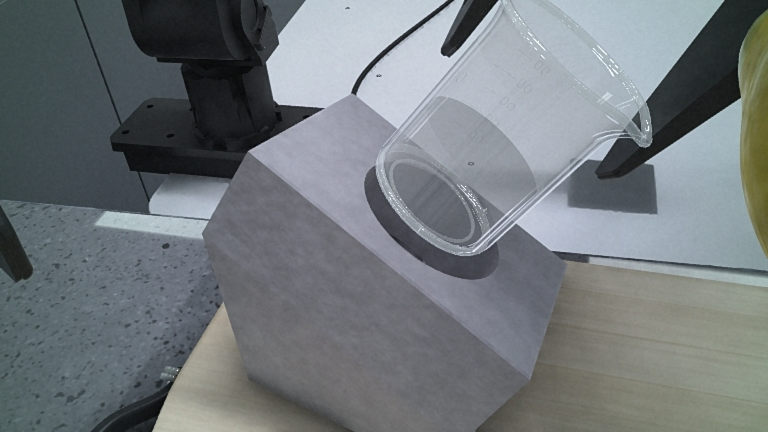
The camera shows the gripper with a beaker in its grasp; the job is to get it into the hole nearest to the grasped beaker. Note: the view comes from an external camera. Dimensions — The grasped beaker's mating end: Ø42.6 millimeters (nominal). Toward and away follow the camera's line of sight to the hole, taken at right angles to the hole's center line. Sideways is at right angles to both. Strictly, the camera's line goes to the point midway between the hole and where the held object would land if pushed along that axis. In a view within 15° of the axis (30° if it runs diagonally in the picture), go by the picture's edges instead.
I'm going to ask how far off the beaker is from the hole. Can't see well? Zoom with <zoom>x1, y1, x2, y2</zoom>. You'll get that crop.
<zoom>270, 0, 630, 360</zoom>
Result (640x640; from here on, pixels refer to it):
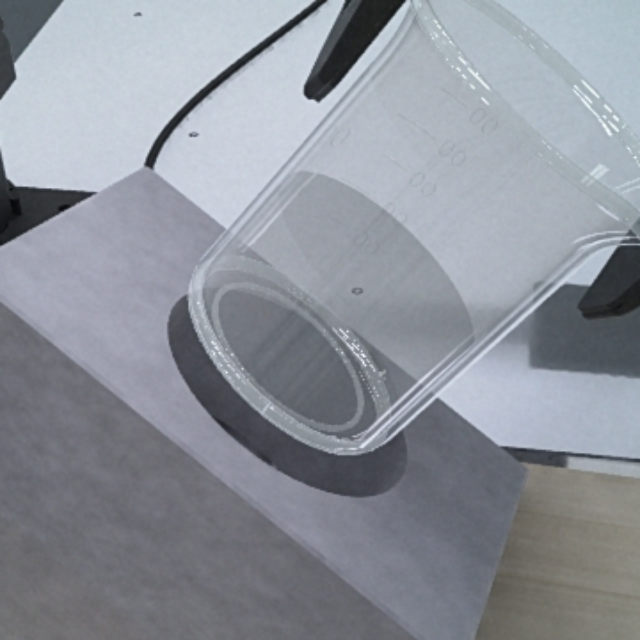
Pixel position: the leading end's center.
(285, 358)
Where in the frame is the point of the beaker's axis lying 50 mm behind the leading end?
(501, 138)
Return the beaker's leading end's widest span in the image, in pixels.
252 px
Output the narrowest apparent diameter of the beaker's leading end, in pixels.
117 px
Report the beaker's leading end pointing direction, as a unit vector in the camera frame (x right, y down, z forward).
[-0.59, 0.62, 0.52]
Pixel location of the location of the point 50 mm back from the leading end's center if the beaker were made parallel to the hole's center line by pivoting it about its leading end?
(475, 117)
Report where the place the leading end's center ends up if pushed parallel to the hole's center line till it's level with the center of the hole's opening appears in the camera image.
(274, 372)
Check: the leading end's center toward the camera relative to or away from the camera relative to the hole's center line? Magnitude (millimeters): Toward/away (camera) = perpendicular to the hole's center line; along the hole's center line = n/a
away, 0.2 mm
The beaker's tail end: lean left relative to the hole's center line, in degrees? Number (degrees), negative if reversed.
-6
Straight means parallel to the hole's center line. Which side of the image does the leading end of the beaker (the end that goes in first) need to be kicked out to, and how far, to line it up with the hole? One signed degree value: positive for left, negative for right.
-6°
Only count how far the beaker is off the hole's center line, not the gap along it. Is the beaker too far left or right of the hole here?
left
